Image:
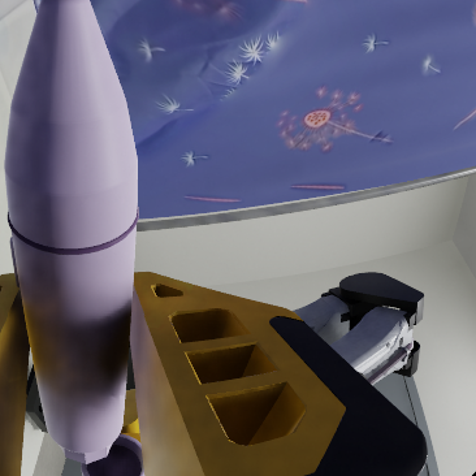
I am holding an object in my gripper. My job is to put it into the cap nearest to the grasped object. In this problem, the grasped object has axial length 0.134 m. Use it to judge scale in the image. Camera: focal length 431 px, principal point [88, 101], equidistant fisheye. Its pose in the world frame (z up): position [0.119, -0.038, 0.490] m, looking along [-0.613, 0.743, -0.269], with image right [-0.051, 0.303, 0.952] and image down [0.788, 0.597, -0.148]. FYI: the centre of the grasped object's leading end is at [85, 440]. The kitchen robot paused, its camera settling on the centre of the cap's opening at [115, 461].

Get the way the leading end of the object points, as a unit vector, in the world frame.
[0.52, 0.82, -0.21]
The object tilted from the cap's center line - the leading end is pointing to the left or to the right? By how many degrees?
0°
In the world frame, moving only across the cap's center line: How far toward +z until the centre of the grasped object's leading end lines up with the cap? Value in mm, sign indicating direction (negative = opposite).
9.6
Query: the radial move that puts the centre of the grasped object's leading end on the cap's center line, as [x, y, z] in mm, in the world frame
[5.0, 0.6, 9.6]
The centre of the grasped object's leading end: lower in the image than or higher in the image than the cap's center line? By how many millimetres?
6.0 mm higher
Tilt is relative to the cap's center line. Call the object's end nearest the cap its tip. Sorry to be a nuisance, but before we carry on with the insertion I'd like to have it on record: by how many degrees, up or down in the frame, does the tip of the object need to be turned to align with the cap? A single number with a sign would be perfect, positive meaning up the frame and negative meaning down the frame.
+10°
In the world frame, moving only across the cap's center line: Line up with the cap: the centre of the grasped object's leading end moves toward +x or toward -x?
+x
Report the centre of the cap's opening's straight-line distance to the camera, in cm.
15.0 cm
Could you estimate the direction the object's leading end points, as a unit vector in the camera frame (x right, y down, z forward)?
[0.02, 0.94, 0.35]
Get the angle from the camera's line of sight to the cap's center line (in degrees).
12
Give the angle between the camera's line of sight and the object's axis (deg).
25
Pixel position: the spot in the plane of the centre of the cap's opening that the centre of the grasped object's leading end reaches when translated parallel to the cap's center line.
[86, 445]
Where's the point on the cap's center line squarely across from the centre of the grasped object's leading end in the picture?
[116, 457]
